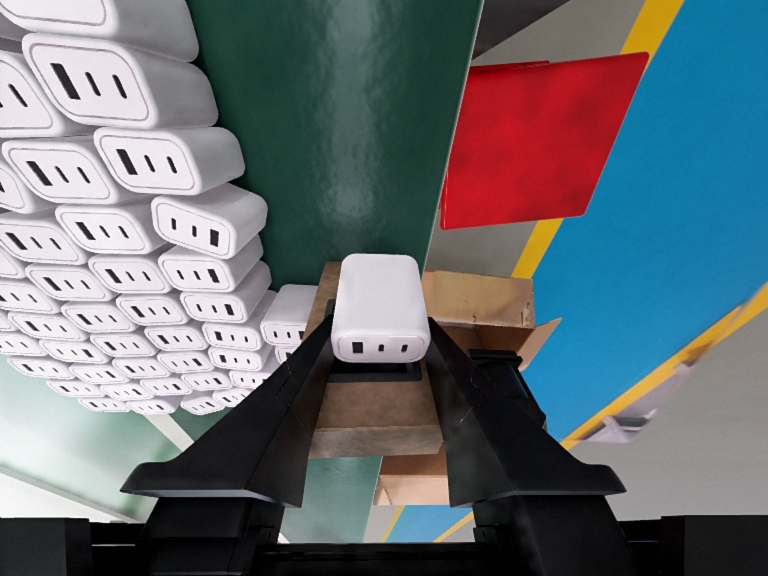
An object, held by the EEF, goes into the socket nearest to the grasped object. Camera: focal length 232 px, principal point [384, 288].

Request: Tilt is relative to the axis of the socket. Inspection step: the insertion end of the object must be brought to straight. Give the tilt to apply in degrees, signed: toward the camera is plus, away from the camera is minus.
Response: 10.9°

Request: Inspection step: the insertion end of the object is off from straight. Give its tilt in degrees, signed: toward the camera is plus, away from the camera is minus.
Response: -10.9°

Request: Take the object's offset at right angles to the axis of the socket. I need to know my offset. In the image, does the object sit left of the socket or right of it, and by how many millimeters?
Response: Right of it, 6.5 mm

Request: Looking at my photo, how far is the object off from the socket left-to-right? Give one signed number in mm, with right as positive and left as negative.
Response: +6.5 mm

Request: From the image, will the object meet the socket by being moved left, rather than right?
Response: Yes
